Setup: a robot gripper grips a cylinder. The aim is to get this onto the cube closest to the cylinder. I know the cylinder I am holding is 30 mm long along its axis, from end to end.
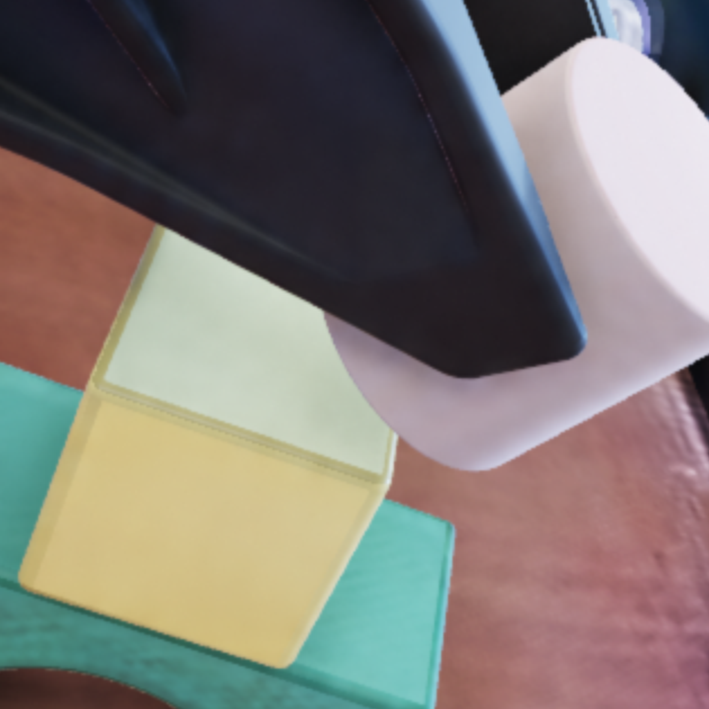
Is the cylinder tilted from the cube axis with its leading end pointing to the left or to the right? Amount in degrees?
left, 26°

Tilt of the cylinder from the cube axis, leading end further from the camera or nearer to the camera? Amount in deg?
further, 4°

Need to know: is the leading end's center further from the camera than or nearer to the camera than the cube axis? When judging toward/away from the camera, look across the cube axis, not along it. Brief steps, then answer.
Leading end at [425, 331], cube at [270, 334]
Gap along the axis ≈ 10.6 mm
Pushed straight on, it lands at [385, 410]
Its miss has a component of 20.5 px nearer to the camera
Scale that way ≈ 6.39 px/mm
Offset = 20.5 / 6.39 = 3.2 mm
=> nearer
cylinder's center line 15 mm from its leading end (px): [546, 258]
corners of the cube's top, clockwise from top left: [160, 198], [421, 293], [394, 489], [85, 384]
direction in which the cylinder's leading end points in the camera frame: [-0.74, 0.47, 0.48]
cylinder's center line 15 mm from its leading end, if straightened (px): [487, 209]
